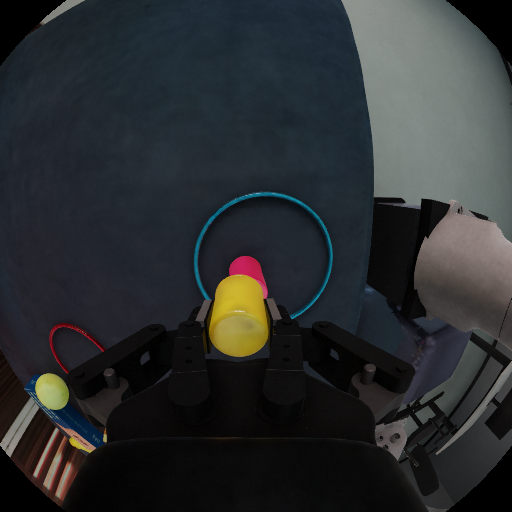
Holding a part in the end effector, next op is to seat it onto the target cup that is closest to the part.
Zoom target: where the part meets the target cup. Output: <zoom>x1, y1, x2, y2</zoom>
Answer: <zoom>190, 260, 290, 360</zoom>
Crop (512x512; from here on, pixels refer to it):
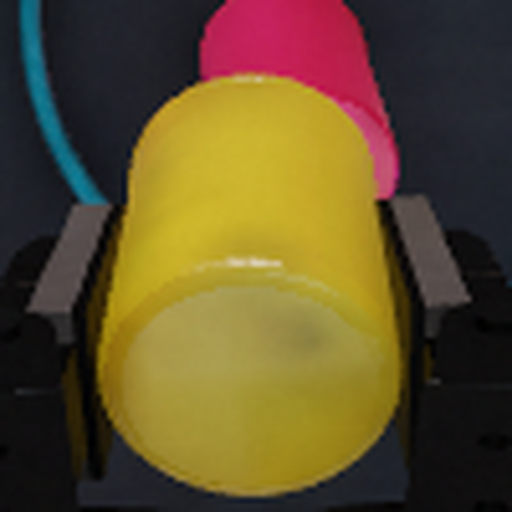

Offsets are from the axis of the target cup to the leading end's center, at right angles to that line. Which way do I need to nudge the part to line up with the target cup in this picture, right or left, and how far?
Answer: Right, 8.8 mm

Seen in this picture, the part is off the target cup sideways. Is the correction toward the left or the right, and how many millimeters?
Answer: Toward the right, 8.8 mm

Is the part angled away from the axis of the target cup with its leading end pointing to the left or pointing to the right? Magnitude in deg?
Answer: right, 3°

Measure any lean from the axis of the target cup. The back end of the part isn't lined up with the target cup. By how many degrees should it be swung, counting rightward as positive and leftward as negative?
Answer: +3°
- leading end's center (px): x=252, y=188
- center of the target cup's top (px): x=309, y=178
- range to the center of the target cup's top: 17.4 cm
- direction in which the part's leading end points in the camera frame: [-0.06, -0.27, 0.96]
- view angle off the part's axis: 27°
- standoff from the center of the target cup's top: 2.6 mm
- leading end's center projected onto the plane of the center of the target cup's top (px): x=251, y=180
